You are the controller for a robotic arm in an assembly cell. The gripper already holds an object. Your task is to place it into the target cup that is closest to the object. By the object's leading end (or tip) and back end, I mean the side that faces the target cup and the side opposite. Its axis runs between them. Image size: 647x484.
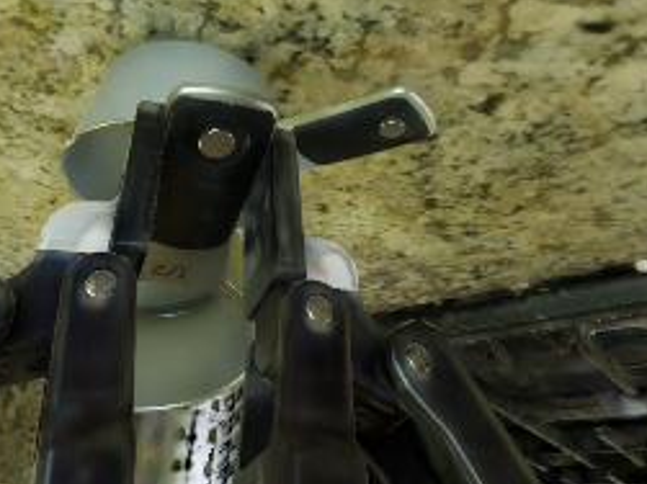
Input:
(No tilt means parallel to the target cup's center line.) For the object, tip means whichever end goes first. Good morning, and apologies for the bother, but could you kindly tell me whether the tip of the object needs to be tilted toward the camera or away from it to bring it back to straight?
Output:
Toward
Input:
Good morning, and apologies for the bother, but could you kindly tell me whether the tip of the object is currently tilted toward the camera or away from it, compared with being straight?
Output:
Away
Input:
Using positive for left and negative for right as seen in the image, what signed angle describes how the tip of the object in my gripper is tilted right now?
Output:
6°
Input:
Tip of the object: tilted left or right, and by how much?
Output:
Left by 6°
